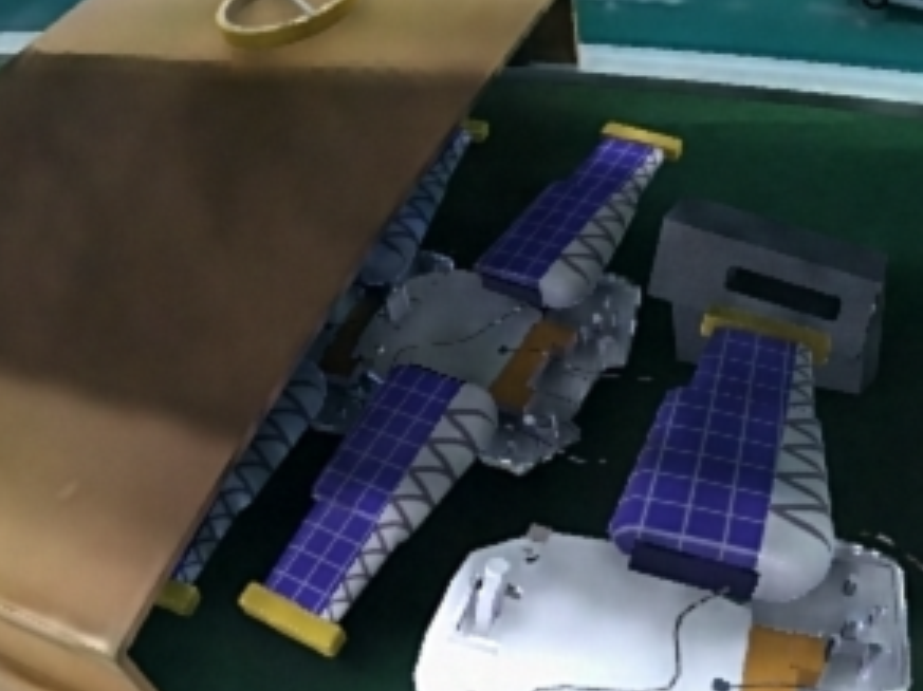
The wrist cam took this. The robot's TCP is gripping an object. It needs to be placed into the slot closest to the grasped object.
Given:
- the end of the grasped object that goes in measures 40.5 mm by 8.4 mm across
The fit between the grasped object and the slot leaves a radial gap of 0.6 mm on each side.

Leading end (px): (767, 327)
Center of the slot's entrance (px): (782, 293)
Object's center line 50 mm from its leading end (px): (754, 410)
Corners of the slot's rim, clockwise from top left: (729, 264), (843, 298), (836, 323), (722, 288)
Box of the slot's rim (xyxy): [722, 264, 843, 323]
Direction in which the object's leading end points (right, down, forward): [0.14, -0.44, 0.89]
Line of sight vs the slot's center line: 23°

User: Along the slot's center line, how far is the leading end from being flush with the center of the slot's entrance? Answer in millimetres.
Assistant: Unclear at this size: probably 3 to 41 mm. A closer look would settle it.
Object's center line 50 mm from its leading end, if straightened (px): (736, 396)
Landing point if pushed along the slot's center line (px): (784, 289)

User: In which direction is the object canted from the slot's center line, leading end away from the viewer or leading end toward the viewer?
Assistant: Toward

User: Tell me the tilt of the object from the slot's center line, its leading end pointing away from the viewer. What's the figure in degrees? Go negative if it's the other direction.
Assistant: -2

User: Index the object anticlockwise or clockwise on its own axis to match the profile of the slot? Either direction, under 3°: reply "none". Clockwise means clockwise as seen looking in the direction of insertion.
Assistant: none

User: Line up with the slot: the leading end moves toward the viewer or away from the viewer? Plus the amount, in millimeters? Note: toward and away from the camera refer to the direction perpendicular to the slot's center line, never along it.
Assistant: Away, 1.6 mm
